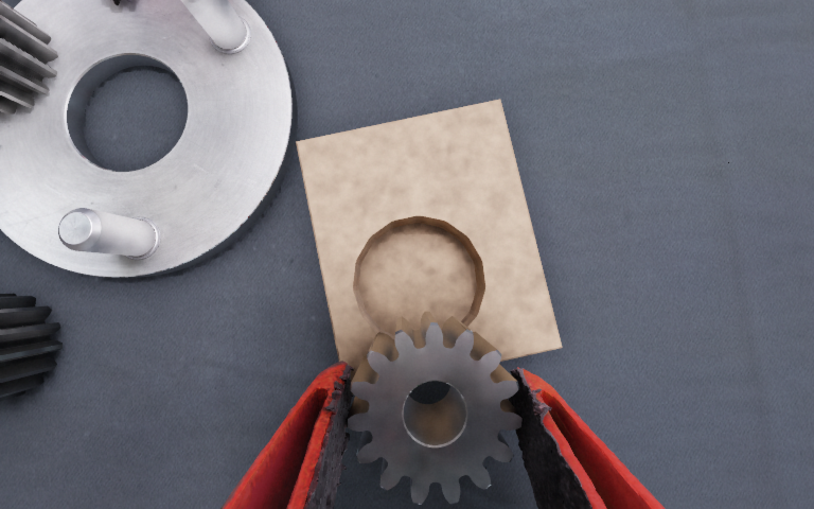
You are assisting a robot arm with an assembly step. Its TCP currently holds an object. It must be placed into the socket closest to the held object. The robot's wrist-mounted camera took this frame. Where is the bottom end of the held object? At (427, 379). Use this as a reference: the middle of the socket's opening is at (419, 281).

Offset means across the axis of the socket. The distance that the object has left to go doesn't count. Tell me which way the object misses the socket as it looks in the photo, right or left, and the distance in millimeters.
Right, 2 millimeters
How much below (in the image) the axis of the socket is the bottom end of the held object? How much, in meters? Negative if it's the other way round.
0.031
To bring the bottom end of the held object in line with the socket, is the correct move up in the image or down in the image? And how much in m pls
0.031 m up
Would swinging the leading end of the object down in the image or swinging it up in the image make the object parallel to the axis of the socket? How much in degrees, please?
1° down
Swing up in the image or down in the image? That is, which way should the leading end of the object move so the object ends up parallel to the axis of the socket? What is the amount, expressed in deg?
1° down
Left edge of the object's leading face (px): (359, 379)
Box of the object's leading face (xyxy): [360, 311, 494, 448]
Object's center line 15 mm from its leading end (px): (431, 397)
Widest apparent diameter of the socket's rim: 132 px
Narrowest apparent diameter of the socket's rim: 131 px
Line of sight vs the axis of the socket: 2°
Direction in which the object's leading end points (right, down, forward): [-0.01, 0.06, 1.00]
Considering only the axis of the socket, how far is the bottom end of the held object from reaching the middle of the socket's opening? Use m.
Hard to tell from nearly end-on: probably 0.000 to 0.006 m. A side view would help.
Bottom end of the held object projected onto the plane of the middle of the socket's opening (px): (426, 376)
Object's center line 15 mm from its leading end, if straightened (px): (431, 396)
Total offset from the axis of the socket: 0.031 m
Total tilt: 1°
